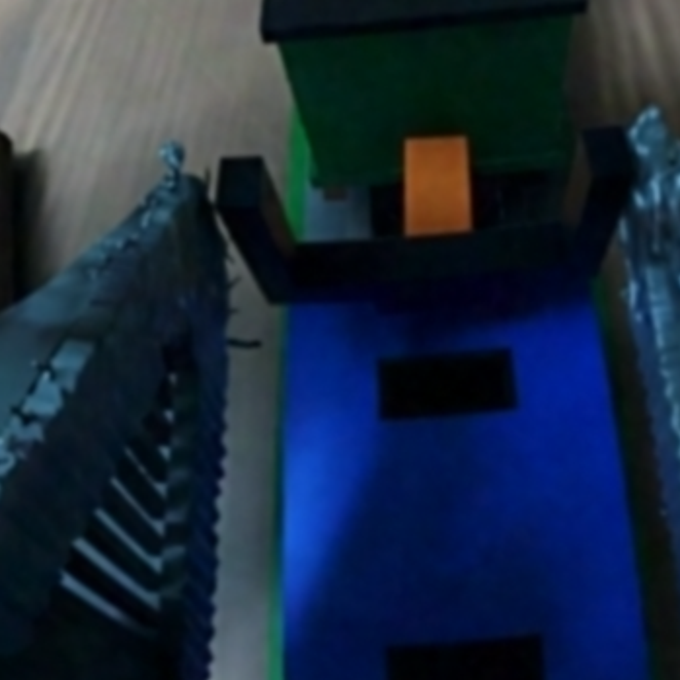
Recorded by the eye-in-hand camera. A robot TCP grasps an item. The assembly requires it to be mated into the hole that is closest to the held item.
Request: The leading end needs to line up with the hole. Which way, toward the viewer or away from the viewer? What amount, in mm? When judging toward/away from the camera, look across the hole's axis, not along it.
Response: Toward, 14.8 mm
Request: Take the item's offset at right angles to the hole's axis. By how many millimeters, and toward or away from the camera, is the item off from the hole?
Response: 14.8 mm away from the camera.
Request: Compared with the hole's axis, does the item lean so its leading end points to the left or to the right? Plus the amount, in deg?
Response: 0°
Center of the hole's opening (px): (446, 384)
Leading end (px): (433, 296)
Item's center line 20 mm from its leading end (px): (429, 247)
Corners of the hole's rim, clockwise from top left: (382, 363), (506, 352), (512, 404), (383, 415)
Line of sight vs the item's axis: 22°
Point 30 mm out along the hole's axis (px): (441, 332)
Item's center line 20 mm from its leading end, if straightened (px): (429, 249)
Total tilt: 1°
